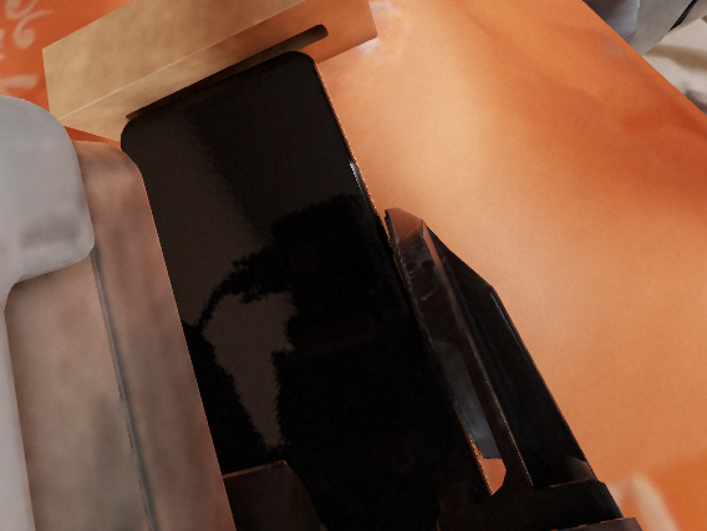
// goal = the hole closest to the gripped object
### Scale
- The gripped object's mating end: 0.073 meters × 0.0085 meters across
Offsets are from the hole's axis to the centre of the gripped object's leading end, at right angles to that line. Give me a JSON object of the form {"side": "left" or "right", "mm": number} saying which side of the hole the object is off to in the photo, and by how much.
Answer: {"side": "left", "mm": 5.5}
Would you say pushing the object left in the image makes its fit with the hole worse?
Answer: Yes
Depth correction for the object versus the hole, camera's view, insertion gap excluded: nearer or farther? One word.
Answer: nearer
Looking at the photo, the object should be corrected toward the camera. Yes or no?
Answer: Yes
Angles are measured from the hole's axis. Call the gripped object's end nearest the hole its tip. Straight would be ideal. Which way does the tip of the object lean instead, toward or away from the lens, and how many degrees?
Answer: Toward the lens, 3°
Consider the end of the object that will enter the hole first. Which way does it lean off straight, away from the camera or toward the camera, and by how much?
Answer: Toward the camera, 3°
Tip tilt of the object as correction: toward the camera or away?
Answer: As correction, the tip should be tilted 3° away from the camera.
